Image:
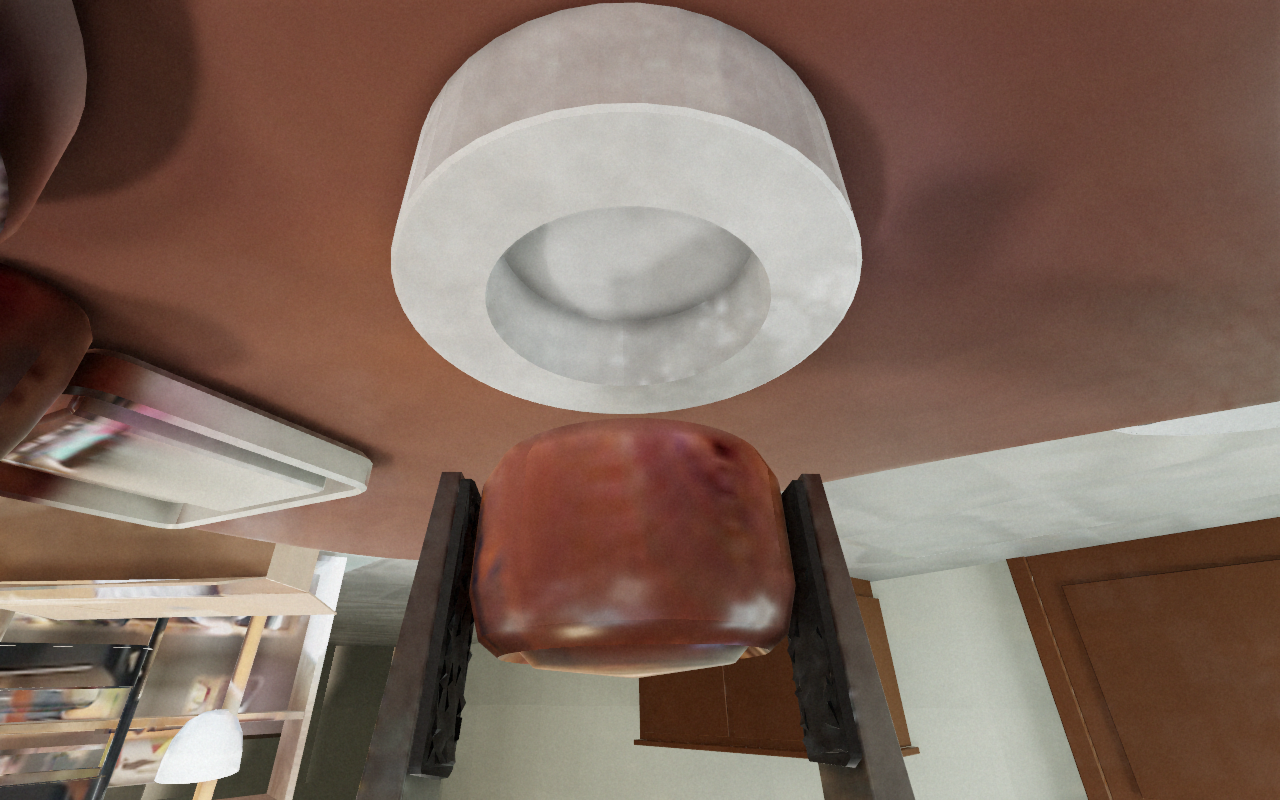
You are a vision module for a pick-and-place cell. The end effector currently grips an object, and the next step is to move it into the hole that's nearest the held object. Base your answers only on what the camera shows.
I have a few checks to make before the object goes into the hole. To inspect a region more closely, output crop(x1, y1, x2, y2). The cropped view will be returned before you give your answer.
crop(370, 130, 1040, 800)
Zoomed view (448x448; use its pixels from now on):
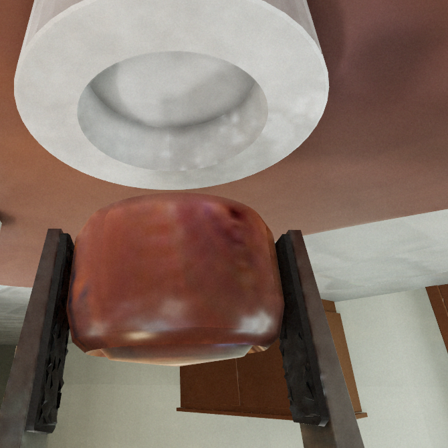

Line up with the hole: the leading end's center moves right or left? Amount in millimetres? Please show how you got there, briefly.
Leading end at [174, 233], hole at [173, 124]
Gap along the axis ≈ 40.9 mm
Pushed straight in, it lands at [173, 139]
Its miss has a component of 0.4 px left
Scale that way ≈ 2.49 px/mm
Offset = 0.4 / 2.49 = 0.2 mm
=> 0.2 mm right

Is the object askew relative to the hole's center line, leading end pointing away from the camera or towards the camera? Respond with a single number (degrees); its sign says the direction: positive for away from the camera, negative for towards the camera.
1

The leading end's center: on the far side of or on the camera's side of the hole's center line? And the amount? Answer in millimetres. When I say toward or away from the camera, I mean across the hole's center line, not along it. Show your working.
Leading end at [174, 233], hole at [173, 124]
Gap along the axis ≈ 40.9 mm
Pushed straight in, it lands at [173, 139]
Its miss has a component of 14.4 px away from the camera
Scale that way ≈ 1.48 px/mm
Offset = 14.4 / 1.48 = 9.7 mm
=> 9.7 mm to the far side
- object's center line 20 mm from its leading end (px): [175, 289]
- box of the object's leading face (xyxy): [83, 191, 264, 259]
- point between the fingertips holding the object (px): [175, 246]
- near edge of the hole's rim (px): [172, 50]
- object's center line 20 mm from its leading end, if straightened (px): [175, 290]
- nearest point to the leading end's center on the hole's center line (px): [175, 223]
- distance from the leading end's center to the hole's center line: 9.7 mm
